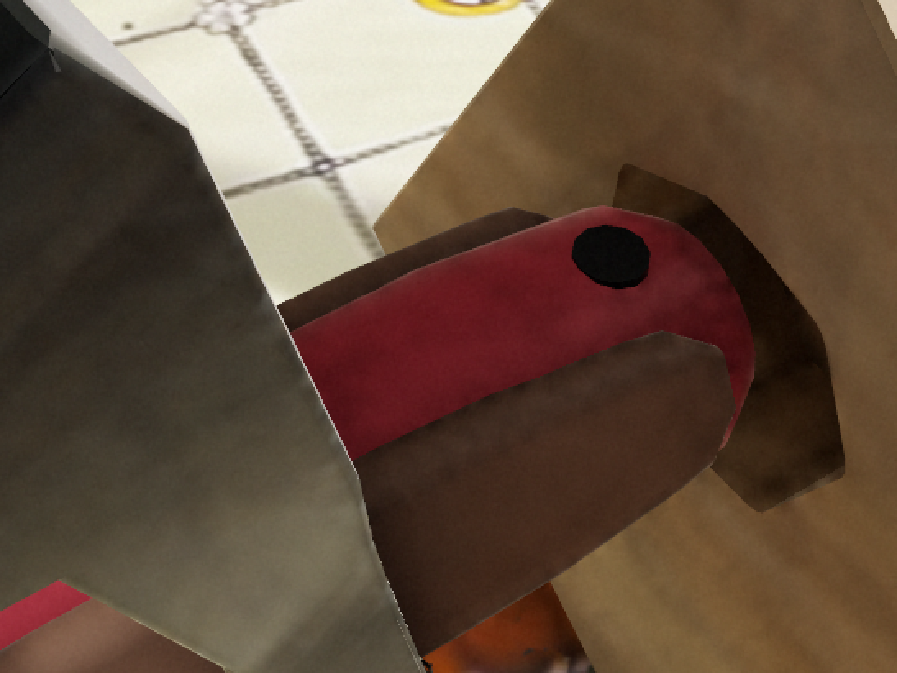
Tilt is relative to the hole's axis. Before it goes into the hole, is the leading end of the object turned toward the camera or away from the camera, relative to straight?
away
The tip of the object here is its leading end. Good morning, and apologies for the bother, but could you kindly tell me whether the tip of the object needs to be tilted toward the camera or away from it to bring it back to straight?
Toward
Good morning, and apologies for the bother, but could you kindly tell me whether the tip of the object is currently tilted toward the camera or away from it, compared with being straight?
Away
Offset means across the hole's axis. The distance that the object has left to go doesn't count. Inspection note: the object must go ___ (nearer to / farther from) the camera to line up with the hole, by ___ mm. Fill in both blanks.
Farther from, 2.3 mm
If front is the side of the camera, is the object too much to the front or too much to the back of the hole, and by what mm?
Too much to the front, 2.3 mm.
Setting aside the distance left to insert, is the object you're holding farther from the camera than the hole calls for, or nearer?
Nearer
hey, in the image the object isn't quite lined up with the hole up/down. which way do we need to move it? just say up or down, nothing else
down
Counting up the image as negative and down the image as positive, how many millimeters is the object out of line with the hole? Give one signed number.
-3.7 mm
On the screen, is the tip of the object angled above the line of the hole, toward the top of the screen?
Yes
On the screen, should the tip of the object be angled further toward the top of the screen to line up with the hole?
No
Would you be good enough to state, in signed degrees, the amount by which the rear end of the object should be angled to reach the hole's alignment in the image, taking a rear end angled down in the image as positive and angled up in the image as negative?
-2°
